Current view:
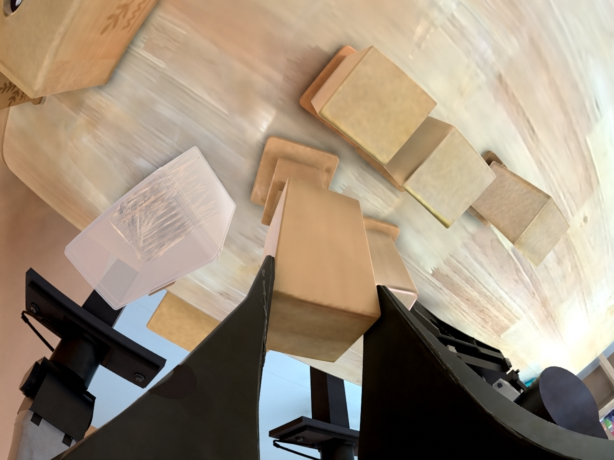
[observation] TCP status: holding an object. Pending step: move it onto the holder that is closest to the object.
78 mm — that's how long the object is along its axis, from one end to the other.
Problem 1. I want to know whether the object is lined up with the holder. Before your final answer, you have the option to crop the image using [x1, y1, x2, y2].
[170, 130, 400, 360]
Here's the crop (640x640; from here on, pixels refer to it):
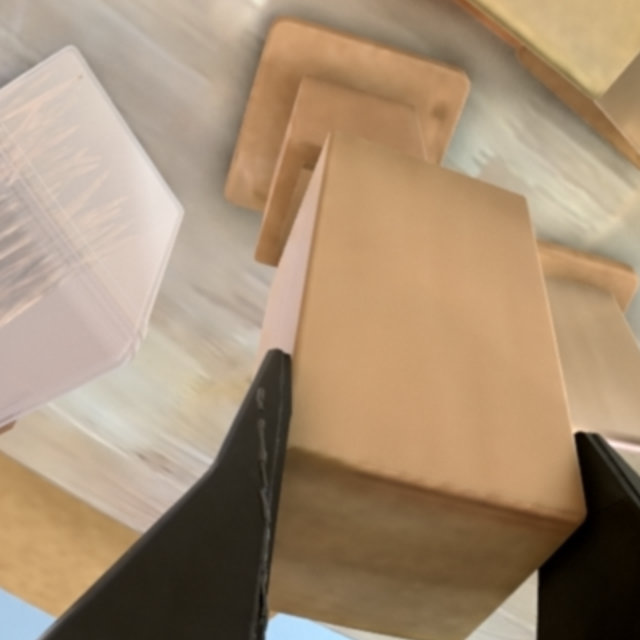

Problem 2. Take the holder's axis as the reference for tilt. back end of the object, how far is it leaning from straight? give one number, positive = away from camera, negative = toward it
+9°

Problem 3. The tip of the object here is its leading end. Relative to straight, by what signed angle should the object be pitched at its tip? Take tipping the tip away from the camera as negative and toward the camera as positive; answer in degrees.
-9°

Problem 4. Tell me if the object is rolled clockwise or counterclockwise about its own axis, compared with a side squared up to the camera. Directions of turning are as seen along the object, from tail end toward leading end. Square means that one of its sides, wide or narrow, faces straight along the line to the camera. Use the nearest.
Clockwise

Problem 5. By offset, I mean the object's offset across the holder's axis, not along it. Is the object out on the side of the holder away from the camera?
Yes

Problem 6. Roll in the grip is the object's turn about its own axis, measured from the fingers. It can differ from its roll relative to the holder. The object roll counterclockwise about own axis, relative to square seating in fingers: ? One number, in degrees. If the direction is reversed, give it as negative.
-2

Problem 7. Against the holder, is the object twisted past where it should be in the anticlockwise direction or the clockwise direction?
clockwise

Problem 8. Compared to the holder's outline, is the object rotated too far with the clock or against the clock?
with

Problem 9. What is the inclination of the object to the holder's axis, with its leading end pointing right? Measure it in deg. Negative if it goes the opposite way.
+3
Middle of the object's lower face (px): (394, 243)
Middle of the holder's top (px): (340, 221)
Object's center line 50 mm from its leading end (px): (389, 423)
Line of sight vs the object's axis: 36°
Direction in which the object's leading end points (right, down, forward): [0.03, -0.62, 0.79]
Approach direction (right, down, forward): [-0.03, -0.49, 0.87]
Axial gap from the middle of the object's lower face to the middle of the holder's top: 6 mm
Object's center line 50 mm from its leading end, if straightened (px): (406, 388)
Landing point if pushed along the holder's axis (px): (392, 230)
